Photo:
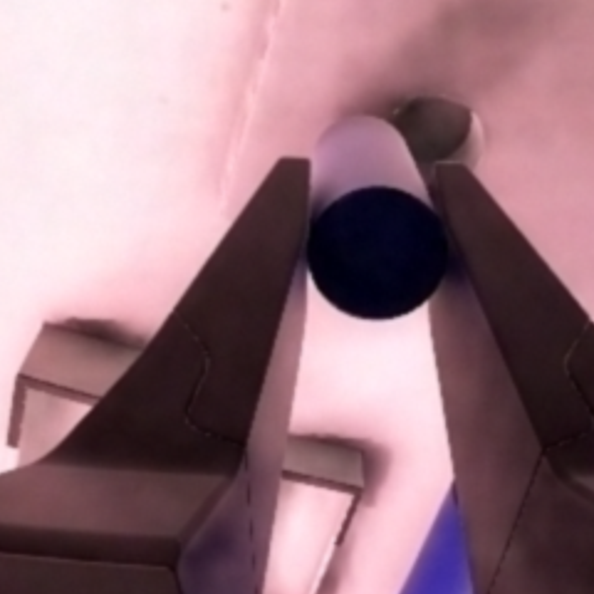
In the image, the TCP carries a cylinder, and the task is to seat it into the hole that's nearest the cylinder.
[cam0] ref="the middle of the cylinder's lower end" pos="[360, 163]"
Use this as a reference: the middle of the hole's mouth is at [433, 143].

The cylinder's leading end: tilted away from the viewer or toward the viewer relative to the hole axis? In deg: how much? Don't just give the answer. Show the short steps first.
If it were straight, the cylinder would be seen about 20° from end-on
It's seen about 12° from end-on
Its tail end leans 20 - 12 = 8° toward the viewer, so its leading end points away from the viewer
Final answer: Away, 8 degrees

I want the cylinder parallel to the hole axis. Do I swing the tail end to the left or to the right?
Left

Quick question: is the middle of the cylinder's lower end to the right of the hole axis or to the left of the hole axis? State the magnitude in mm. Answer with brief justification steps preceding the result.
Leading end at [360, 163], hole at [433, 143]
Gap along the axis ≈ 4.8 mm
Pushed straight in, it lands at [359, 153]
Its miss has a component of 74.5 px to the left
Scale that way ≈ 5.98 px/mm
Offset = 74.5 / 5.98 = 12.5 mm
Final answer: Left, 12.5 mm
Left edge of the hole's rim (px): [383, 153]
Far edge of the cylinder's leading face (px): [370, 209]
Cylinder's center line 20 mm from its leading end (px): [365, 192]
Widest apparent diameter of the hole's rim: 100 px
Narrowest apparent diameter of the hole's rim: 94 px
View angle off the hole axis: 20 degrees
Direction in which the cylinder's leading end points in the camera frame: [-0.05, -0.21, 0.98]
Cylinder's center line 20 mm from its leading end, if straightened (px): [364, 210]
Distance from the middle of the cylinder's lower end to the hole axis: 12.5 mm
